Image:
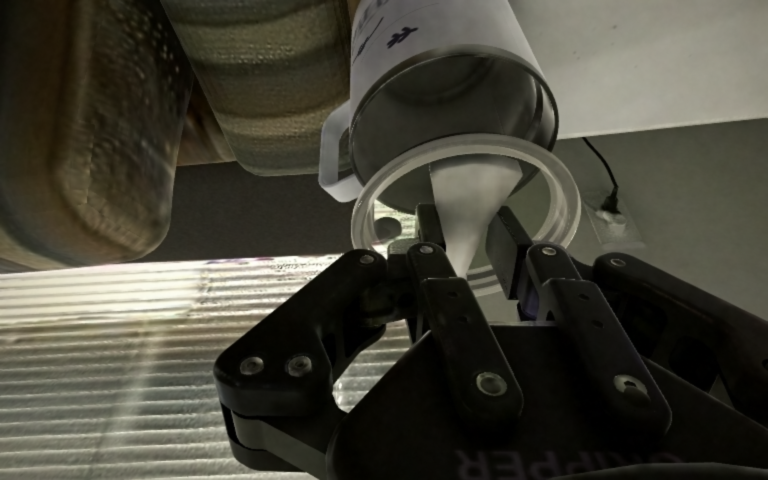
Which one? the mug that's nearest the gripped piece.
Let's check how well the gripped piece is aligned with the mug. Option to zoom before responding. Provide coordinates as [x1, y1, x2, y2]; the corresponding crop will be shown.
[230, 0, 610, 380]
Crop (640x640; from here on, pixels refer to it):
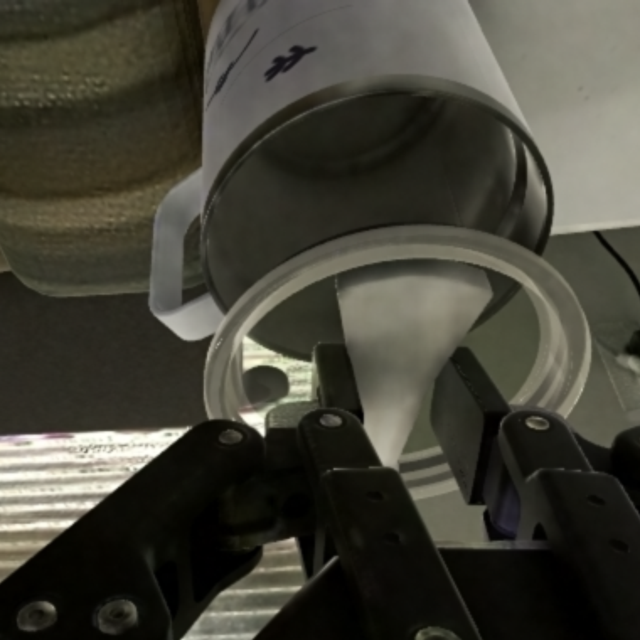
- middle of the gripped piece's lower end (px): (386, 365)
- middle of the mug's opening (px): (373, 255)
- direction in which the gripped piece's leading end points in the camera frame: [0.00, -0.75, 0.67]
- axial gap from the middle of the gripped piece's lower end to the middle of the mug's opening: 25 mm
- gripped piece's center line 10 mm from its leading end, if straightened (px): (392, 397)
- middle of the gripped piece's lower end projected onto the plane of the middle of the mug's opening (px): (373, 294)
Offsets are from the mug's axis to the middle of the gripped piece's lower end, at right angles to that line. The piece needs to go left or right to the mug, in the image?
Right
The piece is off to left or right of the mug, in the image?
Left
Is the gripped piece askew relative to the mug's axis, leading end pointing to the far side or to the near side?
far side
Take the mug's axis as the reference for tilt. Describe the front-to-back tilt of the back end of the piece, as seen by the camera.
Leaning toward the camera
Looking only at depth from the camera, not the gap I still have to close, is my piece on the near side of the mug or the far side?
It's on the far side.
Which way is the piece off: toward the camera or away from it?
Away from the camera, 14 mm.
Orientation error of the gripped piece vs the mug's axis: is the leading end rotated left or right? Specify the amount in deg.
0 deg
